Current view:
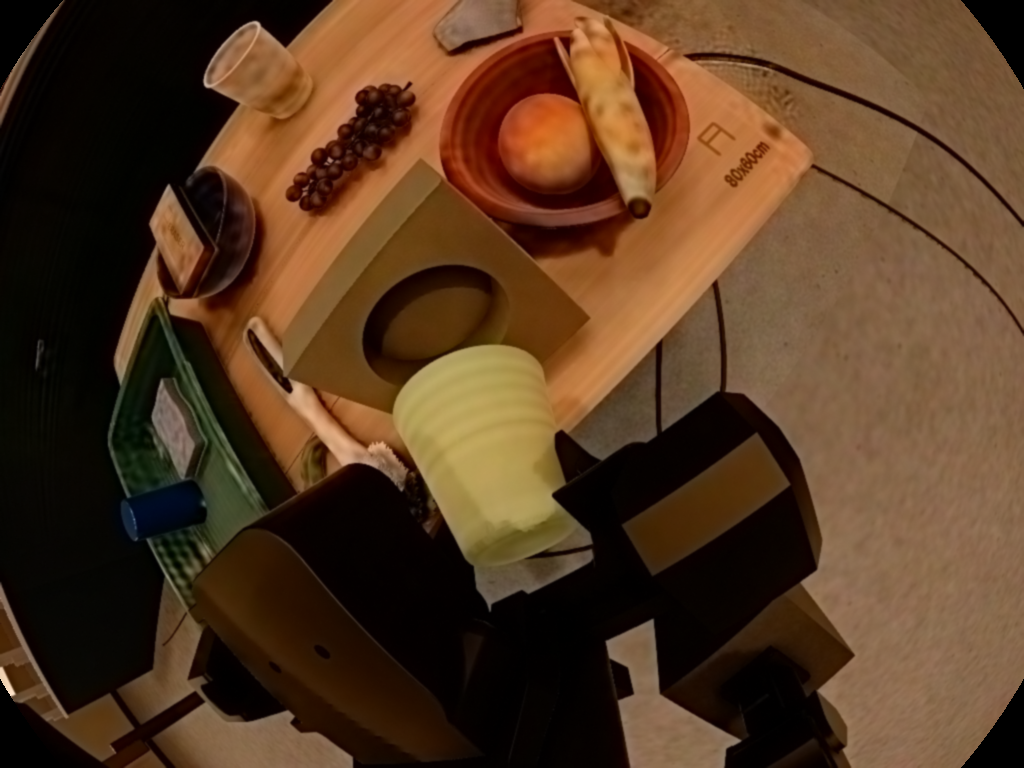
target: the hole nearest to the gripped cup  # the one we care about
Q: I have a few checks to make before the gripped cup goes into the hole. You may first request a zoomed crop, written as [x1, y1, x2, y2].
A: [240, 240, 640, 640]
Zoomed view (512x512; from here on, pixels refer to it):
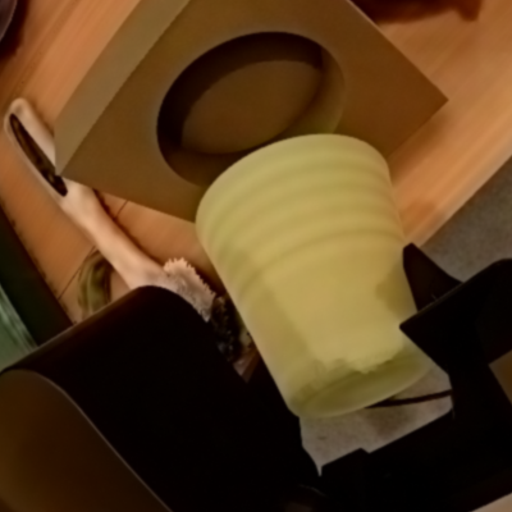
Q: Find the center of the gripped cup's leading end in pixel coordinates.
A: (295, 207)
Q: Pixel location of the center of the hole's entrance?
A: (255, 119)
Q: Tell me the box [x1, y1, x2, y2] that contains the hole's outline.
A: [156, 31, 345, 190]
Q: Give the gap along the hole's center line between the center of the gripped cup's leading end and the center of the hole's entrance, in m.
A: 0.0338
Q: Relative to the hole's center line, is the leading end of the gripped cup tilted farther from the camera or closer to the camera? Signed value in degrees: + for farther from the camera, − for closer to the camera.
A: -1
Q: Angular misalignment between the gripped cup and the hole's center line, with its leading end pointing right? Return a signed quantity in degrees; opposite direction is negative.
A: +5
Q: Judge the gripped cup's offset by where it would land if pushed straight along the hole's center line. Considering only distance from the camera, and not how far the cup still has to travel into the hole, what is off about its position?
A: It is too far from the camera
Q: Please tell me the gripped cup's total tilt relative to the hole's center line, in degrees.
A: 5
